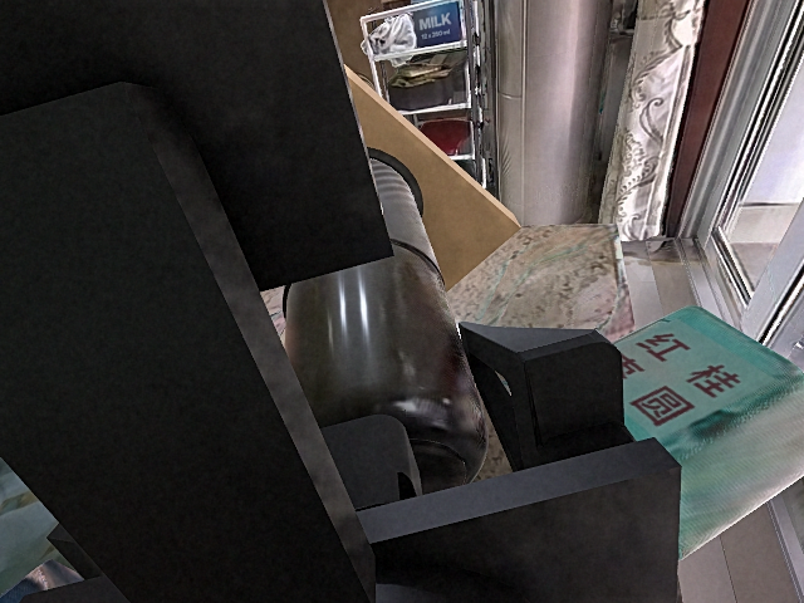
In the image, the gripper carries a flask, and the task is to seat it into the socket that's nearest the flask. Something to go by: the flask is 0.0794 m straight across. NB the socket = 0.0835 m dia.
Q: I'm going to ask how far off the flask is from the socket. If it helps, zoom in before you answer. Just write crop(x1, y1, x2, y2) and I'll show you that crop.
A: crop(110, 80, 590, 560)
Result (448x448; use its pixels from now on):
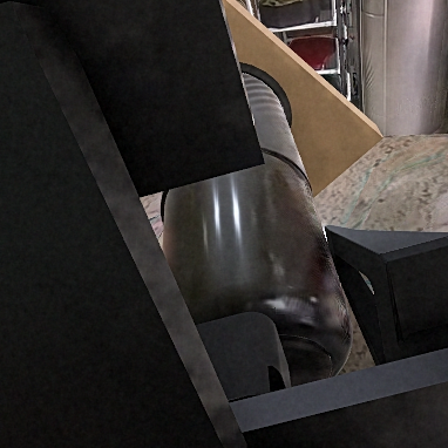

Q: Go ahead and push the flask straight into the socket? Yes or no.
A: No. Swing the flask's rear end 3.5 deg left and 3.8 deg farther from the camera, pivoting on its leading end. Shift the flask 2 mm right and 13 mm farther from the camera. Then slide it straight in.
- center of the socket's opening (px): [231, 122]
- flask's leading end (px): [228, 127]
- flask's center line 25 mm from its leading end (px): [230, 145]
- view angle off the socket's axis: 29.7 deg
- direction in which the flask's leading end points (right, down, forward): [-0.15, -0.62, 0.77]
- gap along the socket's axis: 30 mm
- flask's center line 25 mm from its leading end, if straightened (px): [228, 147]
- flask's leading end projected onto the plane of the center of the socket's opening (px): [228, 107]
